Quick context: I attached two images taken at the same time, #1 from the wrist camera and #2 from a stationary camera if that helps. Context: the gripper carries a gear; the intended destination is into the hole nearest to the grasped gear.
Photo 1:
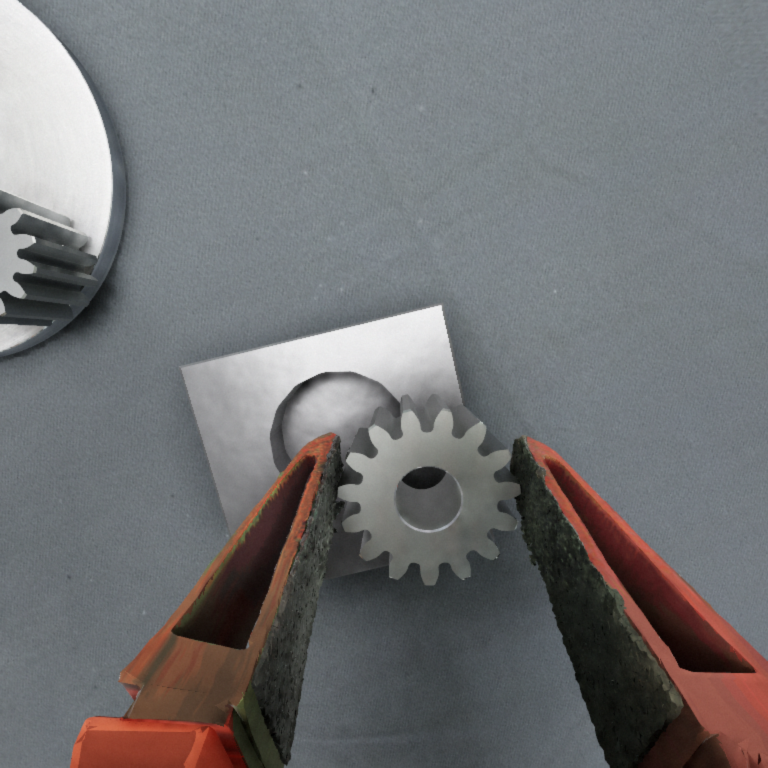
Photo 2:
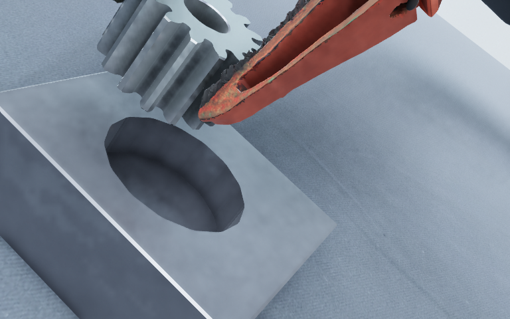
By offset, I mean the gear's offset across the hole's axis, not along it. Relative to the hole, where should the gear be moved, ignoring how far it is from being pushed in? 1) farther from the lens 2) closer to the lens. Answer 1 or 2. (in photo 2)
2
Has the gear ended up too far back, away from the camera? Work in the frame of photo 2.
Yes
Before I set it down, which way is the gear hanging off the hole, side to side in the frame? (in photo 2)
Left
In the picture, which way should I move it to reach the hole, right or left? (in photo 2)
right
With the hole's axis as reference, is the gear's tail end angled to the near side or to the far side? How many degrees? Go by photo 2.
2 degrees to the near side
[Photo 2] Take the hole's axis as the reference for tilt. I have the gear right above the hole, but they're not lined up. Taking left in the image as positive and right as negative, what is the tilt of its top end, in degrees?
-3°
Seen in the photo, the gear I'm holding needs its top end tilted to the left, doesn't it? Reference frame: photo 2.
Yes
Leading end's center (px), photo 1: (421, 464)
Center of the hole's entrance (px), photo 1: (340, 440)
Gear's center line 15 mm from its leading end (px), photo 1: (425, 482)
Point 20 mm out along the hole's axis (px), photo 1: (333, 459)
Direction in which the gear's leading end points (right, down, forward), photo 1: [0.04, -0.11, 0.99]
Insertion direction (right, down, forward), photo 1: [-0.02, -0.11, 0.99]
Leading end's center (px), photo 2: (161, 78)
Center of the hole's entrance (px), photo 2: (177, 171)
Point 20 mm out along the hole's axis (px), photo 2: (214, 121)
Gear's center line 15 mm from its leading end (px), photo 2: (187, 41)
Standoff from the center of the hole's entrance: 14 mm
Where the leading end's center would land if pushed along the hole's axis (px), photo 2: (139, 111)
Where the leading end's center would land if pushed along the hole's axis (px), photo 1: (416, 450)
